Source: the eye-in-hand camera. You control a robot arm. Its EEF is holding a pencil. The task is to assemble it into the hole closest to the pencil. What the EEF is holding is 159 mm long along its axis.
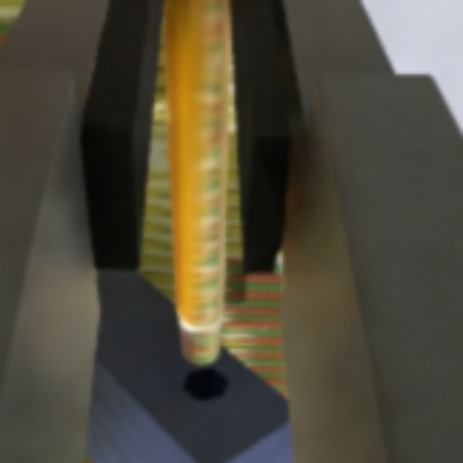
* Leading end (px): (201, 351)
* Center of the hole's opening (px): (205, 384)
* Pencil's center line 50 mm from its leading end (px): (198, 150)
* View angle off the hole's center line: 41 deg
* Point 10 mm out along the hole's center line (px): (205, 348)
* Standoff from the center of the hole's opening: 11.5 mm
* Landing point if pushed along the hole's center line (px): (201, 392)
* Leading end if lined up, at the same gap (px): (205, 343)
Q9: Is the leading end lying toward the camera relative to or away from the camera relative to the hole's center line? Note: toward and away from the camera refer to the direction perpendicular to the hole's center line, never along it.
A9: Toward
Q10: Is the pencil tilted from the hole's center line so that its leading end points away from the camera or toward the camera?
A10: Away
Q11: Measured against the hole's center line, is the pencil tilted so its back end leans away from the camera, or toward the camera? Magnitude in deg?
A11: Toward, 12 deg
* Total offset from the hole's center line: 2.2 mm
